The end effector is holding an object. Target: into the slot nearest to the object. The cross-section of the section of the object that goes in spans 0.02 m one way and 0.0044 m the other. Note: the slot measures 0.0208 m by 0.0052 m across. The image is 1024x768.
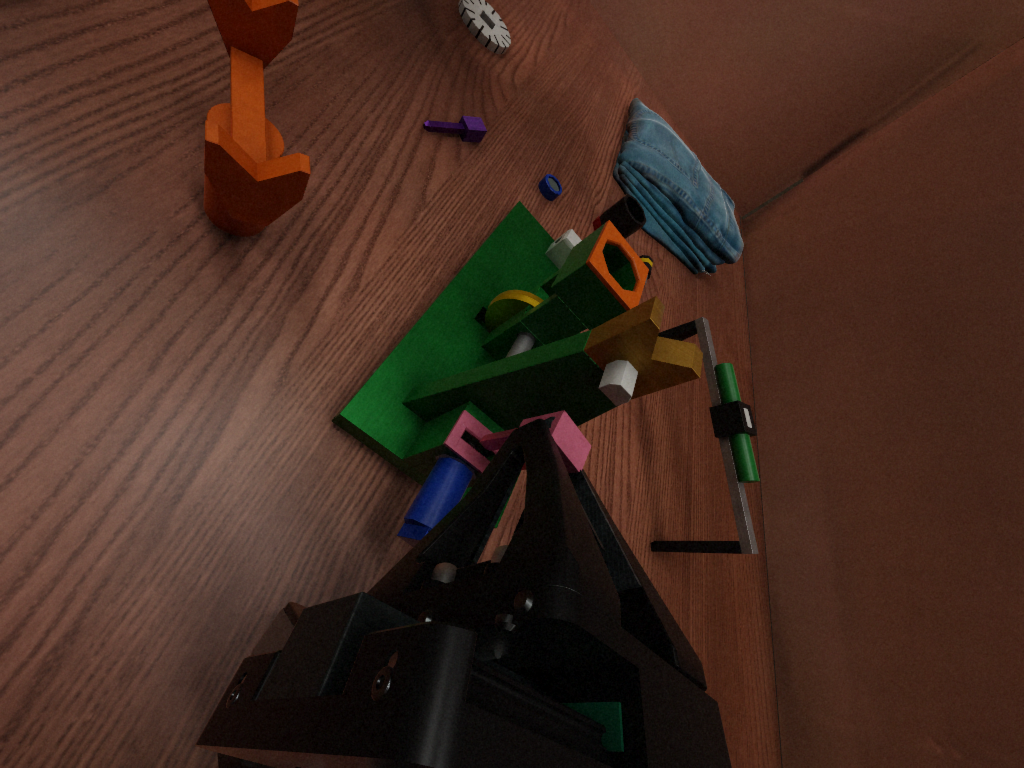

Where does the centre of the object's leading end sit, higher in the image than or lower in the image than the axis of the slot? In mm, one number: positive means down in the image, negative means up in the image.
5.1
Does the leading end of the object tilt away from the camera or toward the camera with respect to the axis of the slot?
toward
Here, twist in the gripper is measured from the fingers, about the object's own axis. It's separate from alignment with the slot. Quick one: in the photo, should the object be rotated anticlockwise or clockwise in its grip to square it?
It should be rotated anticlockwise in its grip.
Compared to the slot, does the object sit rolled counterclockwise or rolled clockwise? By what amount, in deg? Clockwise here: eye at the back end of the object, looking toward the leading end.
6 deg clockwise
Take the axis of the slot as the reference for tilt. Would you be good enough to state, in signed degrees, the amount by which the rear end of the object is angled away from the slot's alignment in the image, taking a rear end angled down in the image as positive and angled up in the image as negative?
+5°
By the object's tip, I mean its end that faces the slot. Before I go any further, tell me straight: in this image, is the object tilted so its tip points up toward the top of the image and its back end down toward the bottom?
Yes
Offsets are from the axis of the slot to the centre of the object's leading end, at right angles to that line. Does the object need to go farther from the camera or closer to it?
Farther from the camera, by 1.9 mm.
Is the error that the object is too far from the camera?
No
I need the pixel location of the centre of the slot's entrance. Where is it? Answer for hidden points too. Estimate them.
(480,446)
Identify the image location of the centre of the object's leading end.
(493,454)
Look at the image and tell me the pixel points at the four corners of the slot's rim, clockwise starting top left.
(466,428), (498,454), (493,463), (461,437)
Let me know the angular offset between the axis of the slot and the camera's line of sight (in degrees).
35
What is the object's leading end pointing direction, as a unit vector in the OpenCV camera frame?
[-0.69, 0.23, 0.69]
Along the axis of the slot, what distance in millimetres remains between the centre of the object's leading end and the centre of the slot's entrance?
10.6 mm
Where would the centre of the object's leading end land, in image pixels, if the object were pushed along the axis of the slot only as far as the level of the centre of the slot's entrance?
(480,457)
